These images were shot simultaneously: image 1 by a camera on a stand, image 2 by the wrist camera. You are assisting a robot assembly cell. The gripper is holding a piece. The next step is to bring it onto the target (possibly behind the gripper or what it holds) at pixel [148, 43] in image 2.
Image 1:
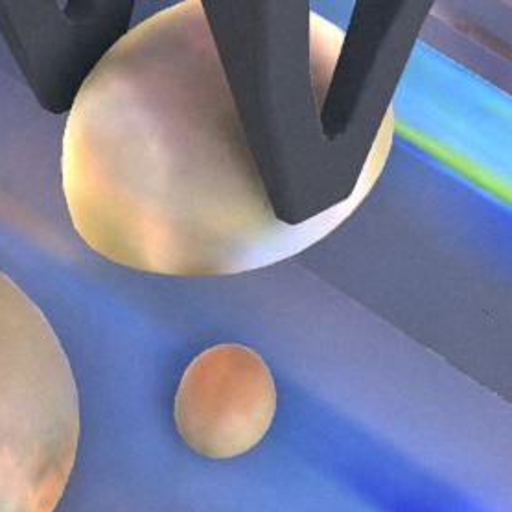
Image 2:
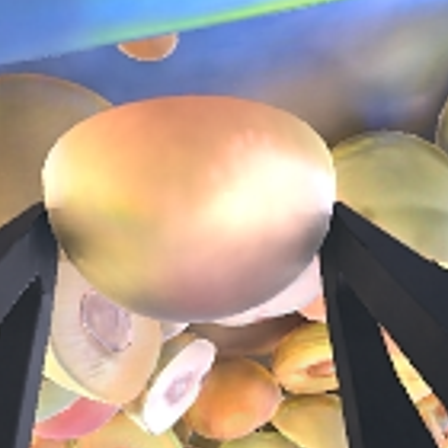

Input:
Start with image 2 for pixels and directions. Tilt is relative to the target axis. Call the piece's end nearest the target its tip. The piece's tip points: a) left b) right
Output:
b

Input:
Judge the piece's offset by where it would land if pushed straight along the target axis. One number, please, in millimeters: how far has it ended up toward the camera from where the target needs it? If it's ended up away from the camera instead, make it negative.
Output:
+4.9 mm

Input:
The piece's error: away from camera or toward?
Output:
Toward the camera.

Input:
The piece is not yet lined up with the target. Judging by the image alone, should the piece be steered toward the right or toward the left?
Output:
Toward the right

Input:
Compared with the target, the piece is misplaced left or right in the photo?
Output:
Left

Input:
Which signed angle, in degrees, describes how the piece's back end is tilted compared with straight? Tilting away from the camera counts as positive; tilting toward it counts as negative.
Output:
+2°

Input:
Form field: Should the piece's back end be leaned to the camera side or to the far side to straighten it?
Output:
The back end should be leaned 2° to the camera side.
